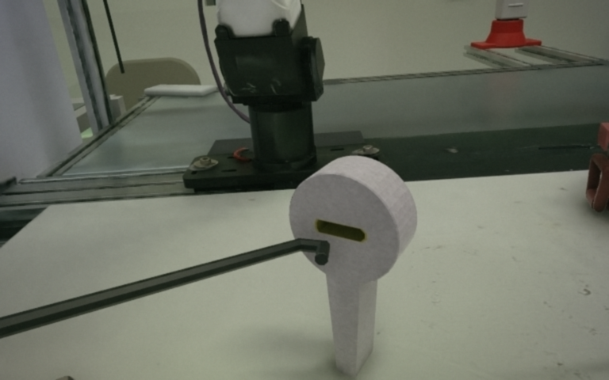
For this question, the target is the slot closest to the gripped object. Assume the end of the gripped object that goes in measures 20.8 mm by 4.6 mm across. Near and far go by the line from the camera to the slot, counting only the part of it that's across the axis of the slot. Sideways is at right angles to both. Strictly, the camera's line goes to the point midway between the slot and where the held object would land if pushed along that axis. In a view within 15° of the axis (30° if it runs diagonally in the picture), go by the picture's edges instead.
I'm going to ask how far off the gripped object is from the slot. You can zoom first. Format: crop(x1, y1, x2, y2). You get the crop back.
crop(200, 120, 460, 380)
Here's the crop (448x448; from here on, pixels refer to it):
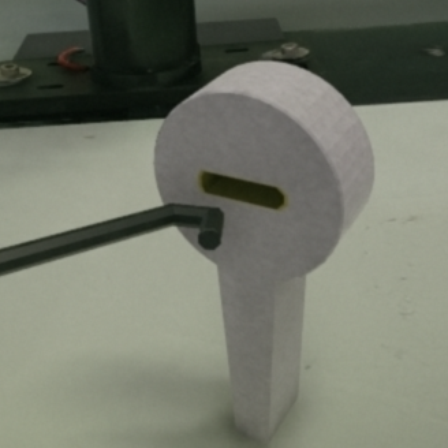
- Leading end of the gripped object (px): [220, 215]
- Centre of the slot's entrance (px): [241, 190]
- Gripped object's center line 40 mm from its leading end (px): [69, 260]
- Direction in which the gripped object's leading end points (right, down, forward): [0.74, -0.13, 0.66]
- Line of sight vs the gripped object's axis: 48 deg
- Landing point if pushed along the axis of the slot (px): [252, 185]

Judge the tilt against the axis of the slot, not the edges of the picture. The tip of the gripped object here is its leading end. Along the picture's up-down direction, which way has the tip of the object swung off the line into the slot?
Downward

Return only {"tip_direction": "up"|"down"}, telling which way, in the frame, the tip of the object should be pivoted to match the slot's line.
{"tip_direction": "up"}

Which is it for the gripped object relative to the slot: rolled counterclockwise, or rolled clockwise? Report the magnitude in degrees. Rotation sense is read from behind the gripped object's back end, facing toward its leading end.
Counterclockwise, 5 deg

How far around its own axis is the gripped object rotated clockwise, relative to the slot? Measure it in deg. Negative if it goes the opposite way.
-5

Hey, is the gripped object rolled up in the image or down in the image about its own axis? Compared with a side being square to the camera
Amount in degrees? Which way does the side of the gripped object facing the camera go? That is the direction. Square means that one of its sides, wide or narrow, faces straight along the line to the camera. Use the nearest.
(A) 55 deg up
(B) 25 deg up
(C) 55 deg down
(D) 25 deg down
D

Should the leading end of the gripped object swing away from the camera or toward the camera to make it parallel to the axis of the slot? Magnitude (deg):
Away, 2 deg
